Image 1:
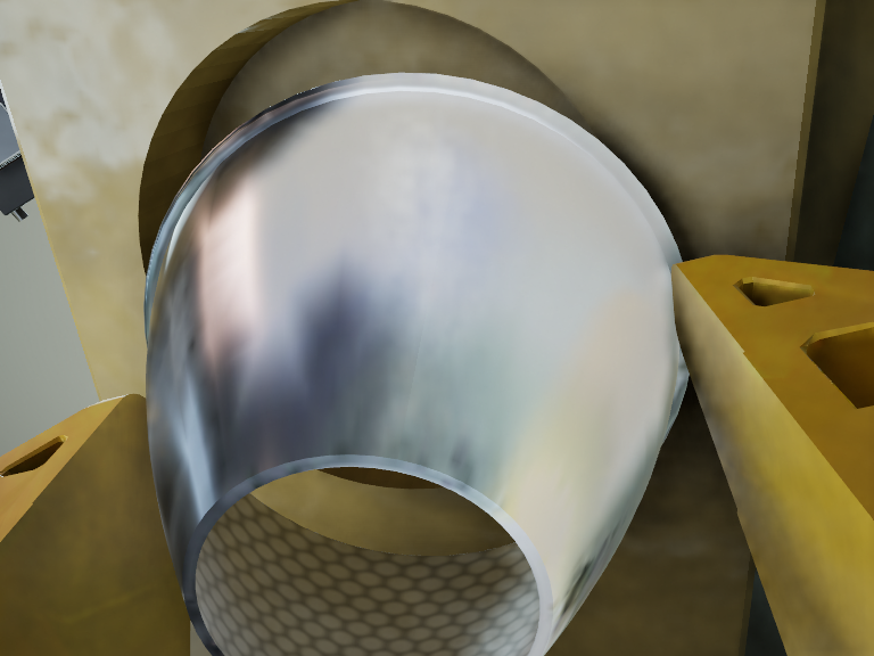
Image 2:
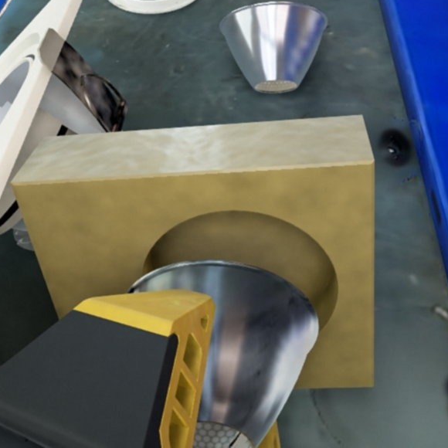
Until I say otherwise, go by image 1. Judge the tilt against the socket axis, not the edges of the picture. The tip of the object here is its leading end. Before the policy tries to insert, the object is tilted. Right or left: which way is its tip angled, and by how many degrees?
Left, 9 degrees
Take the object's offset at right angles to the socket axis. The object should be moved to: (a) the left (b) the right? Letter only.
a
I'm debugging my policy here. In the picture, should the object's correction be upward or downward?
Upward
